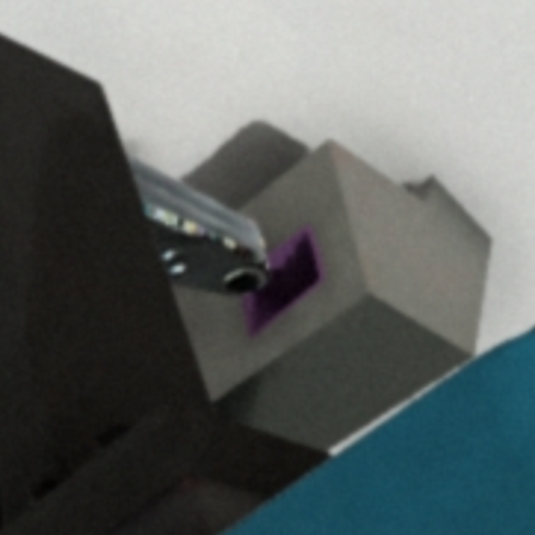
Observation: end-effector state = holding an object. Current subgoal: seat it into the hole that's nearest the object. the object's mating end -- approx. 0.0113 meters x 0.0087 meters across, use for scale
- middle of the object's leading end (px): [258, 270]
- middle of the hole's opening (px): [280, 280]
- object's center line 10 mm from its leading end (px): [204, 246]
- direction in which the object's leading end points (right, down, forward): [0.78, 0.32, 0.54]

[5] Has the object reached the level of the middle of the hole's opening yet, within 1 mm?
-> no
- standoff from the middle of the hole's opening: 0.77 cm
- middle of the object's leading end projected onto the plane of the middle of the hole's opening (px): [296, 292]
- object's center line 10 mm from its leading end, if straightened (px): [207, 240]

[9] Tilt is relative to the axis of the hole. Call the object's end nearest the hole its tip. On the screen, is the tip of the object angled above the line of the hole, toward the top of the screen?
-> Yes

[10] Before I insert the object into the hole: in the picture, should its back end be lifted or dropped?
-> Lifted

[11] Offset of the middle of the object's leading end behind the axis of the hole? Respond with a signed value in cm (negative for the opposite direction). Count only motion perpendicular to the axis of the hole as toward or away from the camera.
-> -0.44

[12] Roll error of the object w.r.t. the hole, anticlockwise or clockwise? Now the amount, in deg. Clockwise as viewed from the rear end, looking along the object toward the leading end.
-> 4° clockwise
